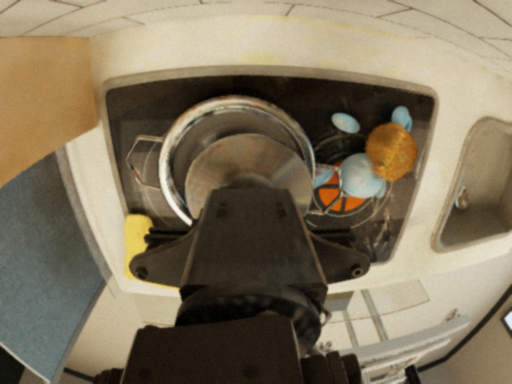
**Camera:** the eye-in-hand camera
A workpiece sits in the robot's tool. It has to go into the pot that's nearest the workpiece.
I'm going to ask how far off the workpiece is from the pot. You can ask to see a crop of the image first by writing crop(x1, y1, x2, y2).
crop(120, 40, 400, 320)
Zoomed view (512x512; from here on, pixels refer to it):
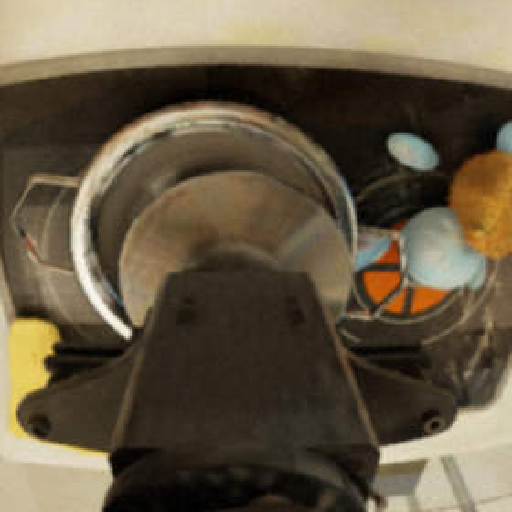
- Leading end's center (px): (235, 286)
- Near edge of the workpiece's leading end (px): (241, 170)
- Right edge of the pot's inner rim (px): (336, 257)
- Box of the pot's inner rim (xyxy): [87, 124, 337, 353]
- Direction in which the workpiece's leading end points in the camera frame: [-0.03, -0.49, 0.87]
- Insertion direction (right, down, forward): [-0.03, -0.48, 0.87]
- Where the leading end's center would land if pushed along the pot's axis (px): (235, 281)

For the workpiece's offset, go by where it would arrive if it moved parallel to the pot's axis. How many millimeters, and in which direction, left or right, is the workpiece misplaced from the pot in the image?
9 mm, right

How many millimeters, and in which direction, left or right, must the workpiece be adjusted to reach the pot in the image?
9 mm, left

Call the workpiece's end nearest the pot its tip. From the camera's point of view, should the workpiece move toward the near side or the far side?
Toward the near side.

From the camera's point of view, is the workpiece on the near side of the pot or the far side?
The far side.
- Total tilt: 1°
